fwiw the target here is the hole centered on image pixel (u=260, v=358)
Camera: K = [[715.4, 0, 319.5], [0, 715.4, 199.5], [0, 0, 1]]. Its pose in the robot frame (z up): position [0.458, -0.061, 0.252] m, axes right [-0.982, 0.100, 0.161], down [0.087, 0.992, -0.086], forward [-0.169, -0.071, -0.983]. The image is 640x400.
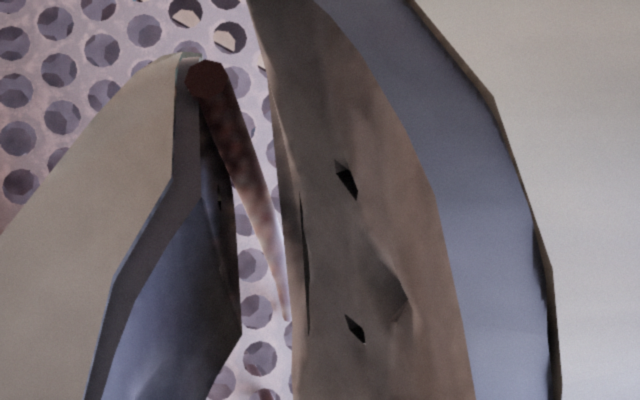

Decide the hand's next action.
Tilt the gripped stick's tail end 9° right and 12° toward the bottom of the picture, pivoting on its leading end. Move the gripped stick 6 mm left and 10 mm toward the bottom of the picture. Then guide it straight in.

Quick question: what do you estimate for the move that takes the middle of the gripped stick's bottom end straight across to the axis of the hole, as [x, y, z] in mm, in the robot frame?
[7.1, 9.5, 0.0]

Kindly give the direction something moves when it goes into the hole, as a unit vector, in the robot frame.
[0.00, 0.00, -1.00]

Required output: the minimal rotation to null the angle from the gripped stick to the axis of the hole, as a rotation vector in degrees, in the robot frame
[-13, -8, 0]

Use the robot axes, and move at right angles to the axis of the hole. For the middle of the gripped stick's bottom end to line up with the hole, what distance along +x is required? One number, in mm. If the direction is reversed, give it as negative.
7

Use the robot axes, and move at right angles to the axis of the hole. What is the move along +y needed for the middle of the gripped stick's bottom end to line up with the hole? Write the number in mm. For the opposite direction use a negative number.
9

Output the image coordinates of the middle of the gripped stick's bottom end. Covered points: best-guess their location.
(289, 315)

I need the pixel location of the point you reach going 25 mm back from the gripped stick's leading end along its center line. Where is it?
(282, 297)

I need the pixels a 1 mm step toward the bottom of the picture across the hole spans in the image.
4.4

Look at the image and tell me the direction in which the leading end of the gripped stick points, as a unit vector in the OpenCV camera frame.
[0.01, 0.30, 0.96]

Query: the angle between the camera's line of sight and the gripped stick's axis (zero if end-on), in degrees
9

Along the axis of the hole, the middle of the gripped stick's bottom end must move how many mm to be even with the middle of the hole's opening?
Hard to tell from nearly end-on: about 0 to 12 mm. A look from the side would help.

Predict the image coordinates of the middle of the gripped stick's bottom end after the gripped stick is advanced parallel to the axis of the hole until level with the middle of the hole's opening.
(286, 314)

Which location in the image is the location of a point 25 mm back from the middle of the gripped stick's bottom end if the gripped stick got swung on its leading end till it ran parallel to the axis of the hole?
(304, 325)

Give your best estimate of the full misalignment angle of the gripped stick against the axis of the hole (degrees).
16
